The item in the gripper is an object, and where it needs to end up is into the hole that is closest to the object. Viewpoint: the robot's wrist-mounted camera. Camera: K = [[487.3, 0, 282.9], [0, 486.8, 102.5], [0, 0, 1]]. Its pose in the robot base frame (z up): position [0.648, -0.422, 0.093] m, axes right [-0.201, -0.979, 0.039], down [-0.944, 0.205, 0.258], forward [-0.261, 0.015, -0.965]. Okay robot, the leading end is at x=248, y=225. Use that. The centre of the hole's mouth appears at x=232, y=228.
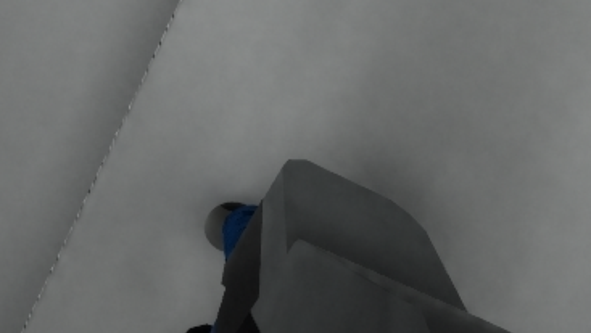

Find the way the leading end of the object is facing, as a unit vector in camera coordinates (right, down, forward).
[-0.16, -0.38, 0.91]

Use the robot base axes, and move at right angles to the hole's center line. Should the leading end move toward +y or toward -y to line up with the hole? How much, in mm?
+y, 2.9 mm

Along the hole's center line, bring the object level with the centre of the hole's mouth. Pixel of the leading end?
x=249, y=218

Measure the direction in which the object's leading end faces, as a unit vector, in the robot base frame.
[0.15, 0.09, -0.98]

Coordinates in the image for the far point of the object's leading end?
x=246, y=247

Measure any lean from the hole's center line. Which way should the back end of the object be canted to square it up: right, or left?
It should be canted left.

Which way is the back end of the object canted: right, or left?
It's canted right.

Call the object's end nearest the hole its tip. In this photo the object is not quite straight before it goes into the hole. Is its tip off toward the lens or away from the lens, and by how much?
Toward the lens, 7°

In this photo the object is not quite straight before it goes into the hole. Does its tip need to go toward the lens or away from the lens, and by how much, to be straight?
Away from the lens, 7°

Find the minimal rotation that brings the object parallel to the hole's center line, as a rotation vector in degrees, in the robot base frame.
[-5, 9, 0]

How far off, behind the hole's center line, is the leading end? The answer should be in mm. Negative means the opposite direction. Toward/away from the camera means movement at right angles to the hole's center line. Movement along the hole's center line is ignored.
-2.0

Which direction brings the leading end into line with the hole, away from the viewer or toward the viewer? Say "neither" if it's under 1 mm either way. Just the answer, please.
Away

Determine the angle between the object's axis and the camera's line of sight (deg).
37 degrees

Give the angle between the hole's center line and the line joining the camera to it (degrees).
30 degrees

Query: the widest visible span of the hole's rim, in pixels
56 px

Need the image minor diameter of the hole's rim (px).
50 px
